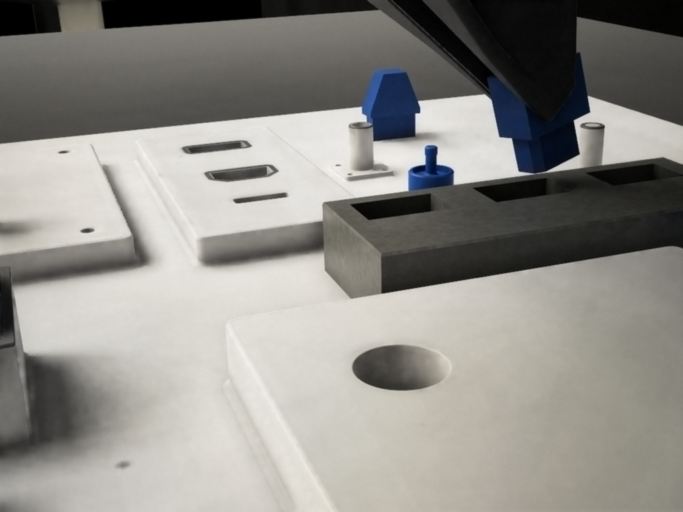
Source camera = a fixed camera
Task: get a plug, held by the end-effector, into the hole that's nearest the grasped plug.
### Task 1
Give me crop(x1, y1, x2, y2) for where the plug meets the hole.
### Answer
crop(453, 40, 683, 270)
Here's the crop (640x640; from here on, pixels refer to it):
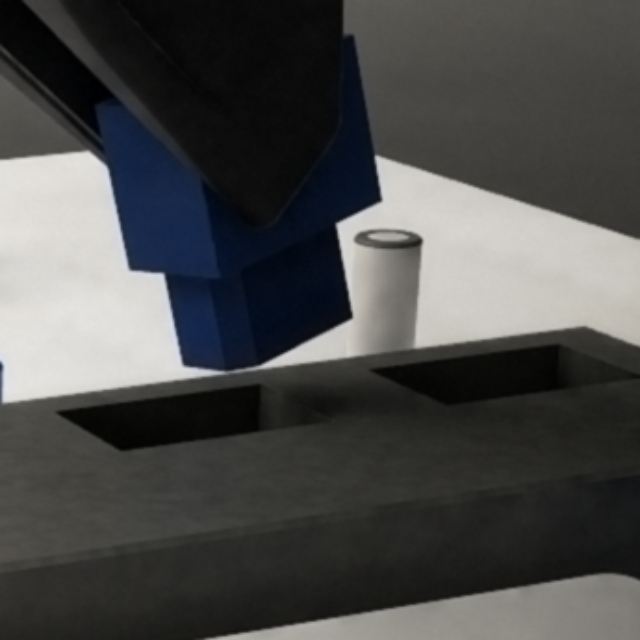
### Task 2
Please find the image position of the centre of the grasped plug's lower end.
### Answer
(275, 338)
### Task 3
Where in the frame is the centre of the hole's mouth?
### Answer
(193, 416)
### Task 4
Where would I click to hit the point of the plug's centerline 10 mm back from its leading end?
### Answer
(255, 236)
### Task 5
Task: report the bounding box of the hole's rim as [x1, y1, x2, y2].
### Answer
[53, 383, 336, 451]
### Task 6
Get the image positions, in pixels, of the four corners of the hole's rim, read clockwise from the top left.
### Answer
(53, 411), (261, 383), (336, 420), (121, 451)
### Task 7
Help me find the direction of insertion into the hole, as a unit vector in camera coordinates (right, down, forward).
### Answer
[0.03, 0.93, 0.36]
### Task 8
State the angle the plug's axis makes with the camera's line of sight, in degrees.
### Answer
72°
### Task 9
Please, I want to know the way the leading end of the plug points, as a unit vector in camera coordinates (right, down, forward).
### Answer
[0.26, 0.90, 0.35]
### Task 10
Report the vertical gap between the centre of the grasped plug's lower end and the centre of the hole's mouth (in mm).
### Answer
5.7 mm
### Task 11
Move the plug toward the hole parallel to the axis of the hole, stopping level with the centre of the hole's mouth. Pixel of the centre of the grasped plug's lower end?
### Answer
(272, 396)
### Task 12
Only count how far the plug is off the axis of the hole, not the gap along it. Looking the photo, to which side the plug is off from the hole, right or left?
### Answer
Right
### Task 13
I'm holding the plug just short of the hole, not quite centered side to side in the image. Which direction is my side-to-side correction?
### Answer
Leftward.
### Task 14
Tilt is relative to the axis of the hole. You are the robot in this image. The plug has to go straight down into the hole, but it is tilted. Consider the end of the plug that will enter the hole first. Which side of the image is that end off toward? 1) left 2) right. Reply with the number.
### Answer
2
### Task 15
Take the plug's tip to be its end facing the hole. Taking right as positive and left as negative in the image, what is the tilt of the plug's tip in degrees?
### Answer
13°
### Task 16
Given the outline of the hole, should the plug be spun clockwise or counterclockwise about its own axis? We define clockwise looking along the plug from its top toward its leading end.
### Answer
clockwise
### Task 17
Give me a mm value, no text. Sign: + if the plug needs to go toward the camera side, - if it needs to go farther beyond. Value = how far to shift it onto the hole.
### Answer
7.1
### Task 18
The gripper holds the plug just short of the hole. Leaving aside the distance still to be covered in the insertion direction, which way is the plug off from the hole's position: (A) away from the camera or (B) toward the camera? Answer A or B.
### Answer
A
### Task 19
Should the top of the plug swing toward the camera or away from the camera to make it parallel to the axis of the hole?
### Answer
away
